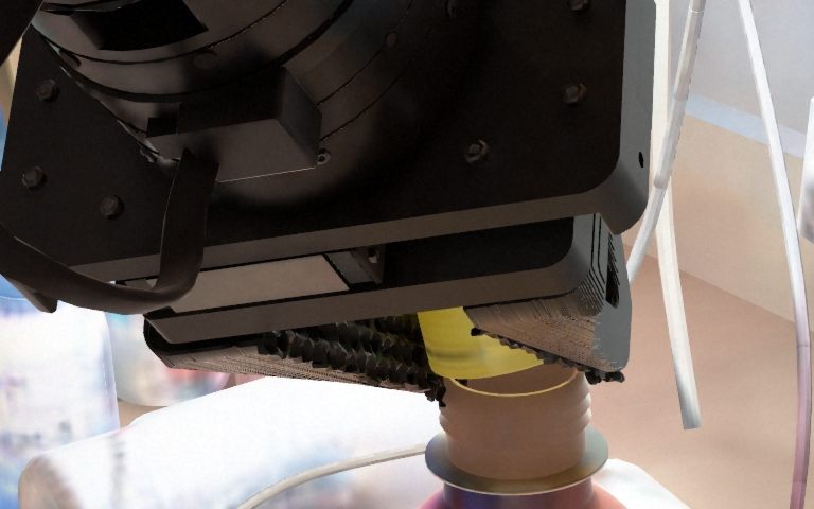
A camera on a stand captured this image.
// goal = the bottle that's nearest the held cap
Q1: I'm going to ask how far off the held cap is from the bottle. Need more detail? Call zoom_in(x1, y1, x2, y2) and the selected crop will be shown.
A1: zoom_in(370, 229, 650, 509)
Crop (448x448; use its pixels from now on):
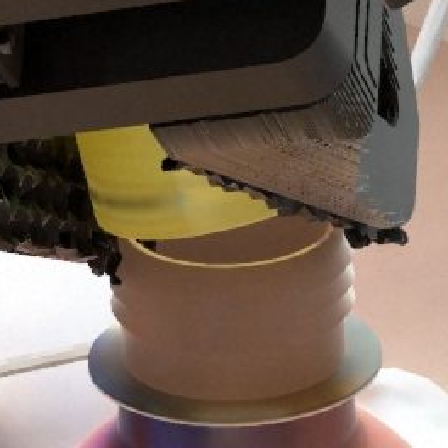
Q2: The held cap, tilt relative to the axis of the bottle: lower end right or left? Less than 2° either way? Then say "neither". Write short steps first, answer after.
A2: Lower end at [232, 186]
10 mm back along its center line: [209, 101]
If it were straight, that would be at [229, 101]
The difference has a component of 19.9 px left
At about 9.22 px/mm, that's 19.9 / 9.22 = 2.2 mm
Its top leans asin(2.2 / 10) = 13° that way, so its lower end points right
So: right
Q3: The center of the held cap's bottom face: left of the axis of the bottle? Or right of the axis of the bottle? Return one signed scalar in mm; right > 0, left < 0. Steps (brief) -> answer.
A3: Lower end at [232, 186], bottle at [229, 223]
Gap along the axis ≈ 5.9 mm
Pushed straight on, it lands at [234, 236]
Its miss has a component of 4.0 px right
Scale that way ≈ 9.1 px/mm
Offset = 4.0 / 9.1 = 0.4 mm
So: 0.4
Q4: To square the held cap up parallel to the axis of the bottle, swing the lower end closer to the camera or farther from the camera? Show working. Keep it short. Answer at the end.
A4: If it were straight, the held cap would be seen about 67° from end-on
It's seen about 73° from end-on
Its top leans 73 - 67 = 6° farther from the camera, so its lower end points closer to the camera
So: farther
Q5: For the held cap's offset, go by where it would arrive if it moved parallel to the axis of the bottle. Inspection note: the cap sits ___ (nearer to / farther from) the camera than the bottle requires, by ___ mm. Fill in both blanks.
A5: Nearer to, 3.4 mm
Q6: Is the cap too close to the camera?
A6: Yes.
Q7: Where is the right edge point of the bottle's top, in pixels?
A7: [344, 219]
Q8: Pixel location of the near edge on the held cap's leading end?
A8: [231, 230]
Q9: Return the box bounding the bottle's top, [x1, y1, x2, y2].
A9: [118, 179, 341, 269]
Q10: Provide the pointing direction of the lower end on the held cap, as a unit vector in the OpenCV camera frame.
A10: [0.26, 0.93, 0.25]
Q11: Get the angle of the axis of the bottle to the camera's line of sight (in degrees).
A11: 66
